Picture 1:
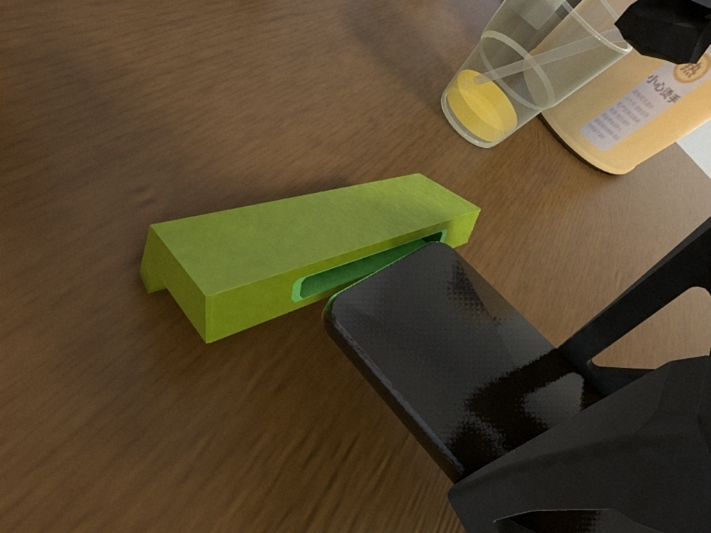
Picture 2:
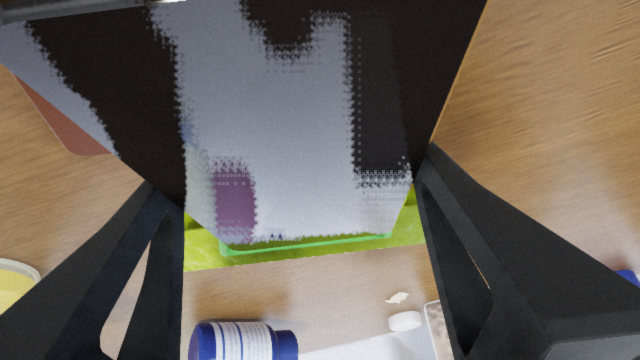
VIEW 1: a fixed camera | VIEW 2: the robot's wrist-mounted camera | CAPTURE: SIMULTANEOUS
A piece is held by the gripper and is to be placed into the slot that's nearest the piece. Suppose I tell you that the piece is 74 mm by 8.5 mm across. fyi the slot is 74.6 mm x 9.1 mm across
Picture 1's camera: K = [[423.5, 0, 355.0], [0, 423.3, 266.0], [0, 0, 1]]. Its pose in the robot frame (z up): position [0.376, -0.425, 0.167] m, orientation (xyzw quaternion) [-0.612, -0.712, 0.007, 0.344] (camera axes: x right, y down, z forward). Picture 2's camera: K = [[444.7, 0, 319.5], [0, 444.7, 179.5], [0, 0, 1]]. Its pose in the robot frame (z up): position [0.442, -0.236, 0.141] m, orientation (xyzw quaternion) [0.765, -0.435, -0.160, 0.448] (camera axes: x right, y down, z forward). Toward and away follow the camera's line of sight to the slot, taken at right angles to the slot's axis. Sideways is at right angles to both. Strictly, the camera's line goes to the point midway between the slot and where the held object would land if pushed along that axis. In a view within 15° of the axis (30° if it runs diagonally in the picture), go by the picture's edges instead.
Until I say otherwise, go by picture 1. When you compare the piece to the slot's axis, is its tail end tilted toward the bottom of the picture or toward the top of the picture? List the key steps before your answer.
Leading end at (384, 269)
50 mm back along its center line: (481, 373)
If it were straight, that would be at (492, 356)
The difference has a component of 20.8 px toward the bottom of the picture
At about 3.05 px/mm, that's 20.8 / 3.05 = 6.8 mm
Its tail end leans asin(6.8 / 50) = 8° that way, so its leading end points toward the top of the picture
Final answer: down
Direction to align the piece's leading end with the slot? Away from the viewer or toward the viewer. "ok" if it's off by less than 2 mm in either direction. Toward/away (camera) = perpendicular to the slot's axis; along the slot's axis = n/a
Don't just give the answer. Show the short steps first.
Leading end at (384, 269), slot at (380, 260)
Gap along the axis ≈ 4.3 mm
Pushed straight in, it lands at (376, 263)
Its miss has a component of 1.4 px toward the viewer
Scale that way ≈ 1.34 px/mm
Offset = 1.4 / 1.34 = 1.0 mm
Final answer: ok
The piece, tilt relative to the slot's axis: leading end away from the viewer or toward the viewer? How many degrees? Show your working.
If it were straight, the piece would be seen about 60° from end-on
It's seen about 77° from end-on
Its tail end leans 77 - 60 = 17° away from the viewer, so its leading end points toward the viewer
Final answer: toward, 17°
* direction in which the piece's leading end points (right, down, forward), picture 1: [-0.65, -0.71, 0.28]
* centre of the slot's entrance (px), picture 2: (307, 236)
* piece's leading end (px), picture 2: (312, 234)
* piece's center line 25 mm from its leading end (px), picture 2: (307, 220)
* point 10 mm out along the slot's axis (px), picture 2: (308, 237)
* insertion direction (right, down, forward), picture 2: [-0.10, 0.08, 0.99]
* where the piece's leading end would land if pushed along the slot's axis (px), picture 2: (311, 234)
